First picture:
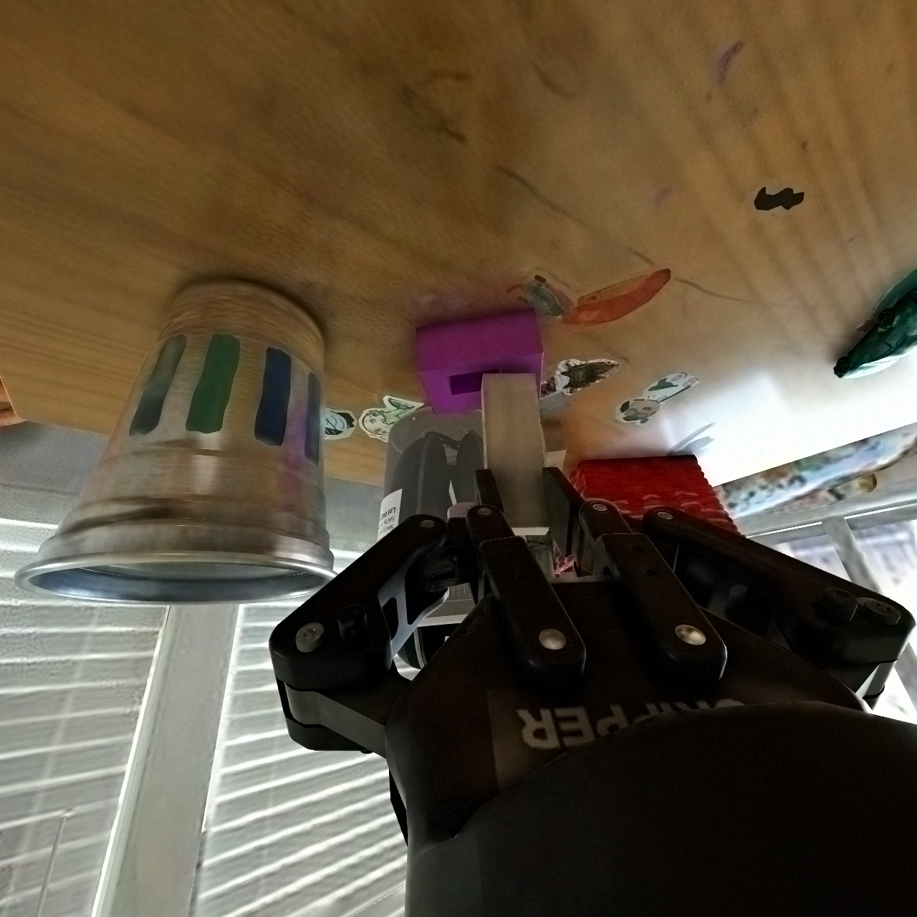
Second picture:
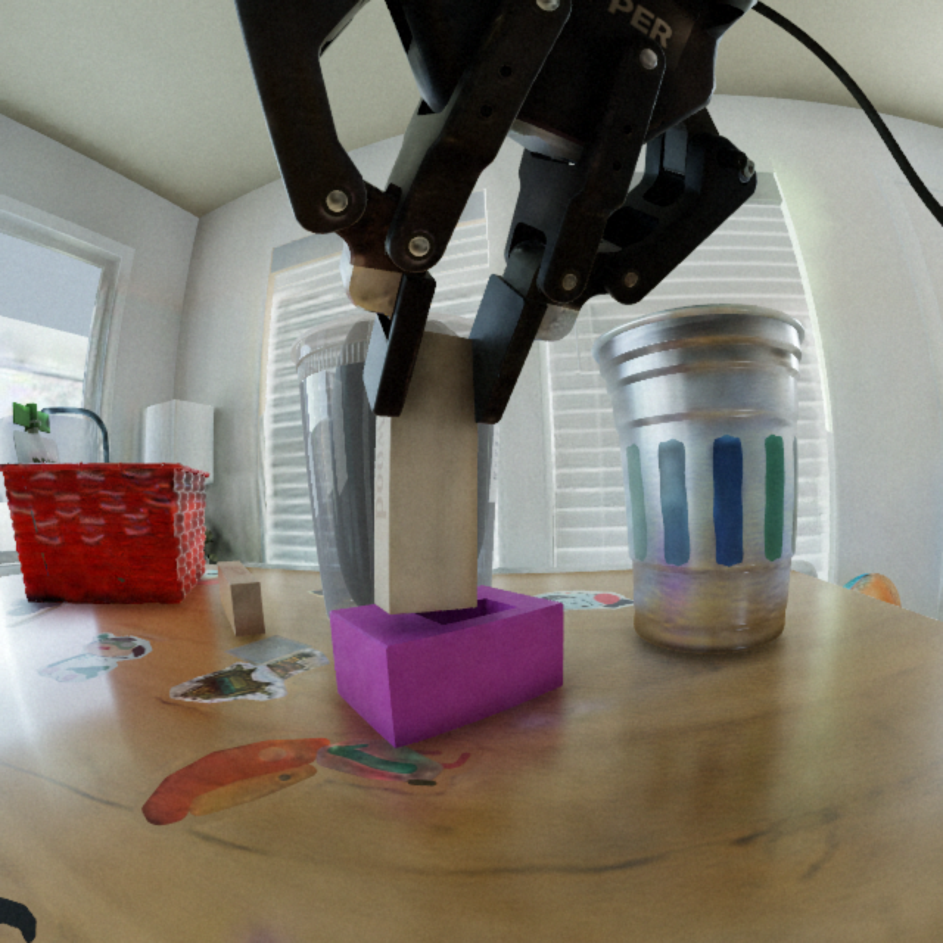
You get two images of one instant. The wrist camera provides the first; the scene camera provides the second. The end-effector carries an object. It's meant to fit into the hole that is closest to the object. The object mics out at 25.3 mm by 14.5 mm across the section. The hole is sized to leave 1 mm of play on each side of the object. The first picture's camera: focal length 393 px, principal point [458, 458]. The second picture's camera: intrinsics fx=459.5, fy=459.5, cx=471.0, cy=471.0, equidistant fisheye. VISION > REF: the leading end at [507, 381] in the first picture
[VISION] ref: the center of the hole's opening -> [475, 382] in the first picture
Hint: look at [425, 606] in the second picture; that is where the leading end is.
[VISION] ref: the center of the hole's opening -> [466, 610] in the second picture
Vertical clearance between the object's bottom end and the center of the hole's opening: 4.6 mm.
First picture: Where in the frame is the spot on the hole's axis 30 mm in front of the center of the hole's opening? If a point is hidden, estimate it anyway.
[480, 433]
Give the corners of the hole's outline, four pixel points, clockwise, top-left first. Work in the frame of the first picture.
[446, 376], [500, 368], [502, 387], [451, 395]
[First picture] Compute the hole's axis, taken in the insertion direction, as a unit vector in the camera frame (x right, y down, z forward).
[-0.07, -0.90, 0.43]
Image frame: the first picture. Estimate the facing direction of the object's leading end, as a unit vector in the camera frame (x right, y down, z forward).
[-0.01, -0.91, 0.41]
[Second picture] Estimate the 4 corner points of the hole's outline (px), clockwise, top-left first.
[413, 612], [485, 598], [518, 607], [443, 625]
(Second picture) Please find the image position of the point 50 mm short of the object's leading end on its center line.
[426, 426]
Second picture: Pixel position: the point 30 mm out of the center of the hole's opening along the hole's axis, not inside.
[462, 512]
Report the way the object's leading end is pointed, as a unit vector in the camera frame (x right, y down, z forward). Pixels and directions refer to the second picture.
[0.00, 1.00, -0.09]
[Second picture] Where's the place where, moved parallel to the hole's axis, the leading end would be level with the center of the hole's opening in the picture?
[426, 622]
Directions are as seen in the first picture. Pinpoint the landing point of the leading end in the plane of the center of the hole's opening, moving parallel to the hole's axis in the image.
[505, 374]
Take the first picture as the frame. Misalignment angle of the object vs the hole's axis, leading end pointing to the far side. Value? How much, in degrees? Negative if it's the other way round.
-1
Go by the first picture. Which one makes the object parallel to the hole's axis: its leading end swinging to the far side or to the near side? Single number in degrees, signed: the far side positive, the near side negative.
1
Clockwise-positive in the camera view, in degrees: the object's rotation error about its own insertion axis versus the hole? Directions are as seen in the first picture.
9°
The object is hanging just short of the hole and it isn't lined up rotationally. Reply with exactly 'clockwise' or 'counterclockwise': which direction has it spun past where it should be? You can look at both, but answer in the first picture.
clockwise
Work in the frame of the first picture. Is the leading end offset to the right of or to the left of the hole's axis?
Right
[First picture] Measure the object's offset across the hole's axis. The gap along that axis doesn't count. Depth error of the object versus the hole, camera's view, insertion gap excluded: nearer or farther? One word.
nearer
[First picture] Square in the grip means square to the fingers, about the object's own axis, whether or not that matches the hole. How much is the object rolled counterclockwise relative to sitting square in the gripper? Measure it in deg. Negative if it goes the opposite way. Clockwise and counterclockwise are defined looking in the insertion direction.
1
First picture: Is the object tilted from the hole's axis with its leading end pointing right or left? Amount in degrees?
Right, 4°
